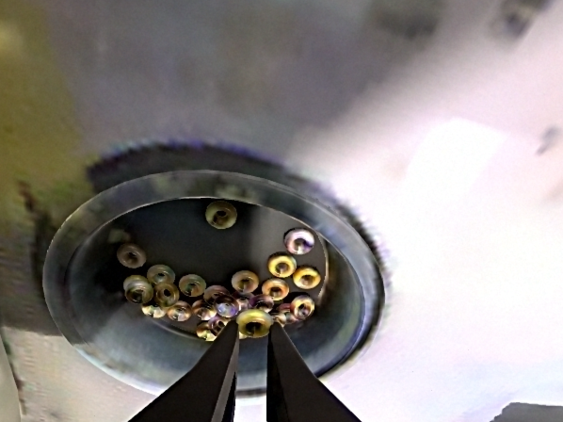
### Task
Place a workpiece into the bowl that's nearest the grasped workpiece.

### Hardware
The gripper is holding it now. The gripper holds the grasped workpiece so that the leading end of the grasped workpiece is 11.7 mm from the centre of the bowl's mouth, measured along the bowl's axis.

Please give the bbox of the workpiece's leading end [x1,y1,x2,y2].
[236, 306, 273, 329]

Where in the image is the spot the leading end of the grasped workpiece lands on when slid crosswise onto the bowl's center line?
(212, 350)

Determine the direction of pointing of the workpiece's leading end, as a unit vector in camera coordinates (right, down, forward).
[0.03, -0.66, 0.75]

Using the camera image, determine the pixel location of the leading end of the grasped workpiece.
(254, 318)

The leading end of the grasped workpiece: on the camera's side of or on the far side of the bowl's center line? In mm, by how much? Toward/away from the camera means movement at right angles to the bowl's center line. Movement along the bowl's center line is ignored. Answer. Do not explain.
camera's side, 18 mm

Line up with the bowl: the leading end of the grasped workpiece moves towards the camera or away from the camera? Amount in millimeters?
away, 18 mm

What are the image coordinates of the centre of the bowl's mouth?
(216, 322)

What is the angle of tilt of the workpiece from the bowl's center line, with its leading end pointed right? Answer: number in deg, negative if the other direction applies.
0.2

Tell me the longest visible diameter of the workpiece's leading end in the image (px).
37 px

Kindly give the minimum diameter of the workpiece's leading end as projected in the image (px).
22 px

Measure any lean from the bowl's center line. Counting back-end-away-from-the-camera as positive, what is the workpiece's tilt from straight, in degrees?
3.7 degrees

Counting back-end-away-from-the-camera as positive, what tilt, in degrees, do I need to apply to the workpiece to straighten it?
-3.7 degrees

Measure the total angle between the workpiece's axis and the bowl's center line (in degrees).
3.7 deg

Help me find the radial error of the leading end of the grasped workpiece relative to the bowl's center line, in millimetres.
22 mm
